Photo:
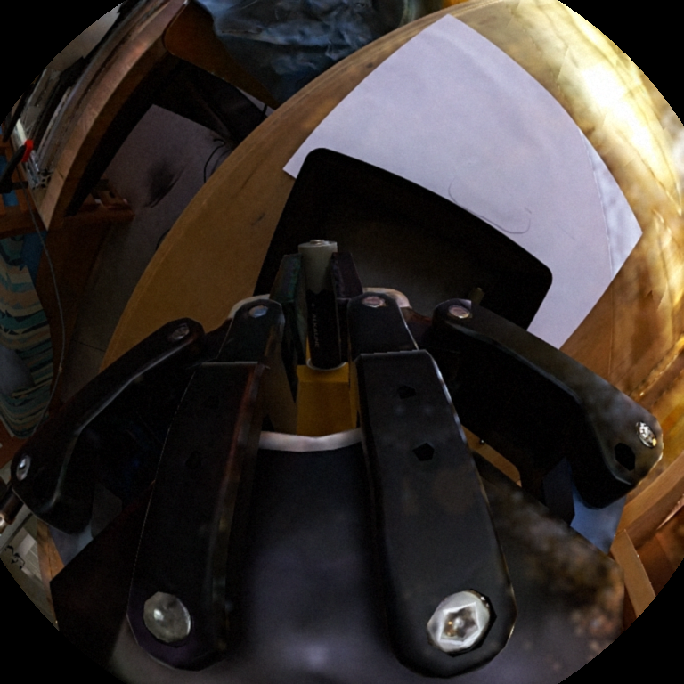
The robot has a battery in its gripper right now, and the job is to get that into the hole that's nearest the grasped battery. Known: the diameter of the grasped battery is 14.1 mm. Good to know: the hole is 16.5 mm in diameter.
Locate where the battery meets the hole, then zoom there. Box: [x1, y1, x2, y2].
[230, 210, 440, 420]
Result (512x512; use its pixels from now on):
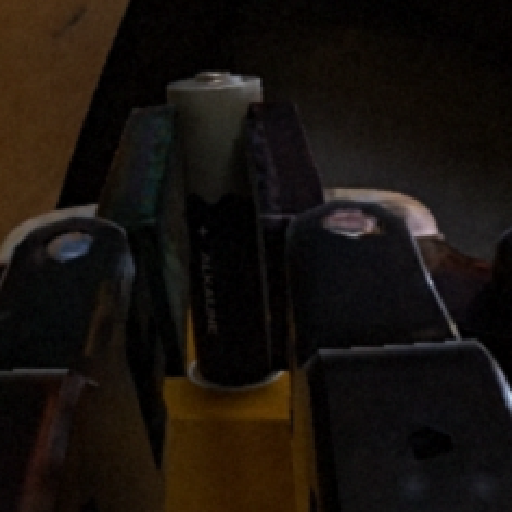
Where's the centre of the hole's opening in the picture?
(236, 367)
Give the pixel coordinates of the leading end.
(236, 366)
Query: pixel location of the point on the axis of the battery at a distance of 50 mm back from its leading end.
(212, 75)
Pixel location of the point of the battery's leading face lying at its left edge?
(196, 369)
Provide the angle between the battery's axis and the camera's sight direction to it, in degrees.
60°
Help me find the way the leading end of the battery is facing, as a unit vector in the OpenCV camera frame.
[0.05, 0.89, 0.45]
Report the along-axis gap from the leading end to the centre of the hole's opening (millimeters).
3 mm
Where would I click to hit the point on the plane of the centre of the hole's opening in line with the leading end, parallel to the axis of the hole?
(237, 379)
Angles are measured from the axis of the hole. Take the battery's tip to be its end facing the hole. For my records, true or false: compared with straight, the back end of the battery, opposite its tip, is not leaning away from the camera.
True
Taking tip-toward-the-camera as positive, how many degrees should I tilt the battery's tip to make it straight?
5 degrees
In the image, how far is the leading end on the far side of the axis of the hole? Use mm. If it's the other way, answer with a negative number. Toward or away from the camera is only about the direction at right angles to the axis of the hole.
-5
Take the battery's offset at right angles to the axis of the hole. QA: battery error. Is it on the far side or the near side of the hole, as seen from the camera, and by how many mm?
Near side, 5 mm
